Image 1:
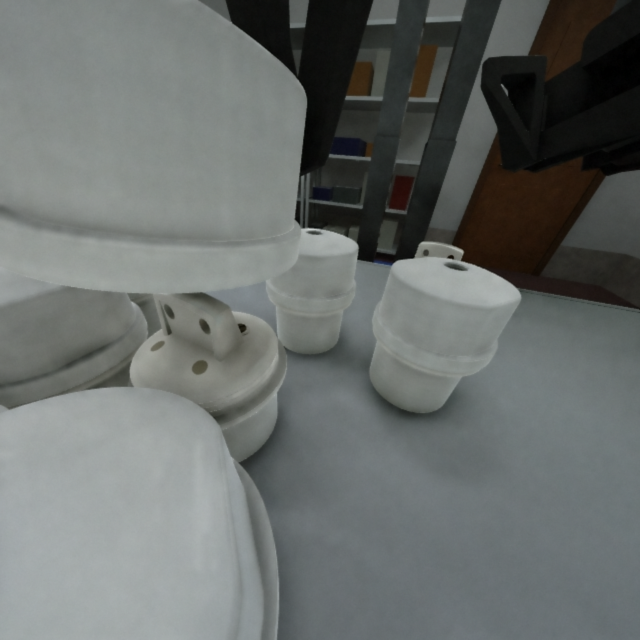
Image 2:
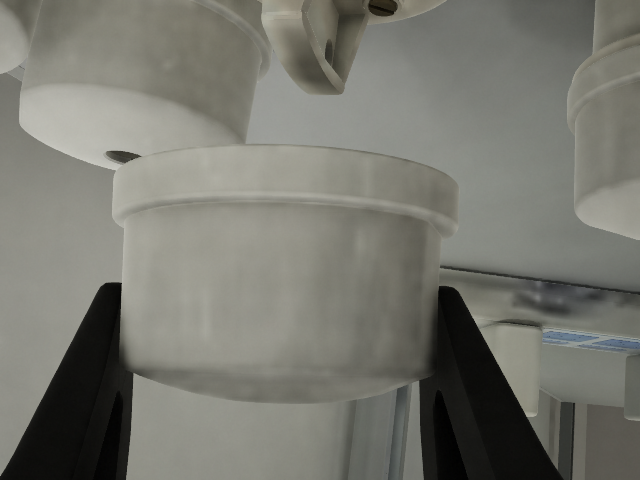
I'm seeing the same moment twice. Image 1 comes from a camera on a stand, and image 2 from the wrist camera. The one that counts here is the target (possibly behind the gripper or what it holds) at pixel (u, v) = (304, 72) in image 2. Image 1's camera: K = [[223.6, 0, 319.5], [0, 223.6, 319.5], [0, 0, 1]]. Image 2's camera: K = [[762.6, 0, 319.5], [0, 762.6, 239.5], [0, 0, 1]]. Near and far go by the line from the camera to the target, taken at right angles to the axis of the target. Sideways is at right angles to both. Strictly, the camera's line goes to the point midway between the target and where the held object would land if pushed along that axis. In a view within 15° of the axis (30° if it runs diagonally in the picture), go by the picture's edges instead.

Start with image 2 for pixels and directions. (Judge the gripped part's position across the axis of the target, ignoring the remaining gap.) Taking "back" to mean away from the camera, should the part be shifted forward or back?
forward

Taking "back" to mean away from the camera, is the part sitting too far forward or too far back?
too far back

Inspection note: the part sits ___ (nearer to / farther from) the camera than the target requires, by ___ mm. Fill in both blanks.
Farther from, 5.8 mm

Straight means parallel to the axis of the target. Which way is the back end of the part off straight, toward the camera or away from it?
Away from the camera, by 5°.

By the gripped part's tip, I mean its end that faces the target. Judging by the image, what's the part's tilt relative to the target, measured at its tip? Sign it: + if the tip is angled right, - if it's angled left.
-6°

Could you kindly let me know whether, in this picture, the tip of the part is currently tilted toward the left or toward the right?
The tip is tilted toward the left.
